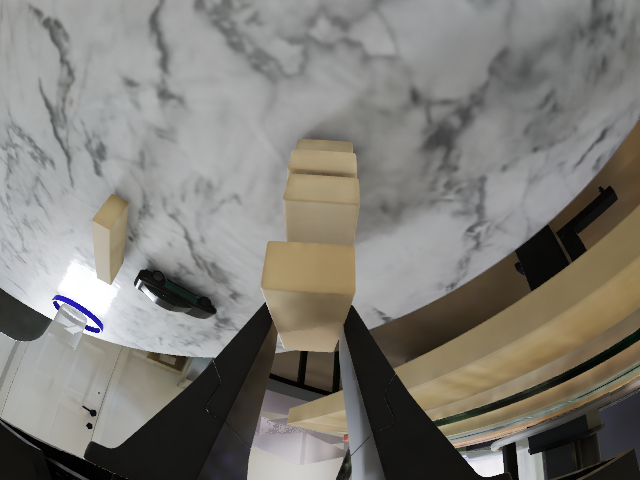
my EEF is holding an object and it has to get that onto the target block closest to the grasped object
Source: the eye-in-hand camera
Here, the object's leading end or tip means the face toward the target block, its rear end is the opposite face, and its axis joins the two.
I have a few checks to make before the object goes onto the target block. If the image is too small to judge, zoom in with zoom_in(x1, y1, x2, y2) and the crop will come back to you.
zoom_in(120, 150, 430, 460)
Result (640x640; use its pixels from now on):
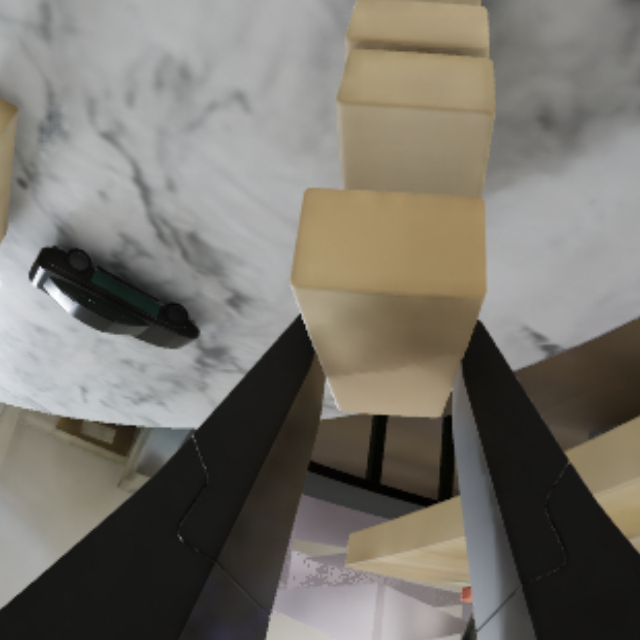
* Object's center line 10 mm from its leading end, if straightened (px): (388, 346)
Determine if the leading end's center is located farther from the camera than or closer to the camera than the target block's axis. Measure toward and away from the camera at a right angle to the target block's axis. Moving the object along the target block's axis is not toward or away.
Closer
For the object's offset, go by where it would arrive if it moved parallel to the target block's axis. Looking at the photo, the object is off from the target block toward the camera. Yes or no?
Yes
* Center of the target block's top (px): (408, 252)
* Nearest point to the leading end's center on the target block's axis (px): (403, 307)
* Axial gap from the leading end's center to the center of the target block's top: 13 mm
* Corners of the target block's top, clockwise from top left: (332, 99), (498, 111), (456, 347), (351, 339)
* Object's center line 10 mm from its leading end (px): (390, 351)
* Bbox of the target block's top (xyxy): [332, 99, 498, 347]
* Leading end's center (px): (393, 298)
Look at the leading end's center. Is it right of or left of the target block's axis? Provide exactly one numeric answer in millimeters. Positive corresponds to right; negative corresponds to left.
-2
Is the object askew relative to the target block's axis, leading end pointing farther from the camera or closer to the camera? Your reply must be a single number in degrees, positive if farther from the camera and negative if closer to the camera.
-11
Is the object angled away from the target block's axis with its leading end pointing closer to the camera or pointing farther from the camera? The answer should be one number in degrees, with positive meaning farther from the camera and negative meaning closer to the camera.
-11
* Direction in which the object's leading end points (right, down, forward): [0.05, -0.84, 0.54]
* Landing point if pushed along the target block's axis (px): (399, 242)
